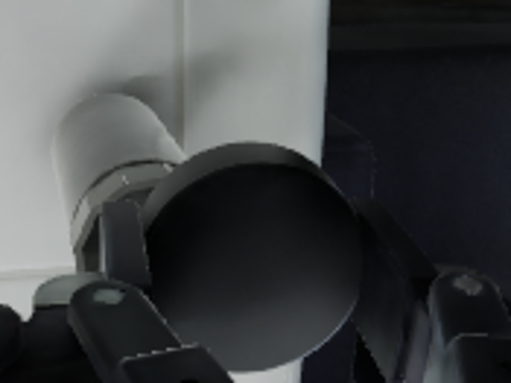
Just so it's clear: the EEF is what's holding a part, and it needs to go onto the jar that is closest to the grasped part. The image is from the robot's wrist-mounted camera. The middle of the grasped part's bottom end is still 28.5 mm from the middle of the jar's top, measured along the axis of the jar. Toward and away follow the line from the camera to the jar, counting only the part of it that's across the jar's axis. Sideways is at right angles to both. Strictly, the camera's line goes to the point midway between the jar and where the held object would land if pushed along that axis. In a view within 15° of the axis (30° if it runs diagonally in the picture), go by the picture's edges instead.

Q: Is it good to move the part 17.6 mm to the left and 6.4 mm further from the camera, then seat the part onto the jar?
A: No. Swing the part's rear end 7° to the right, pivoting on its leading end. Then make that move, and push it straight on.
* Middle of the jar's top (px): [156, 255]
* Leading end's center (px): [242, 246]
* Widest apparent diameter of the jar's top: 165 px
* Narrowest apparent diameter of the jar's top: 147 px
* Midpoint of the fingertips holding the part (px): [239, 241]
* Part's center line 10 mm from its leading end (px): [251, 270]
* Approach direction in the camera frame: [-0.06, -0.39, 0.92]
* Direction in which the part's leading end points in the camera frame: [0.04, -0.44, 0.90]
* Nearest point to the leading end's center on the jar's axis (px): [180, 312]
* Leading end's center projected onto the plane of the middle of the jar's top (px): [209, 198]
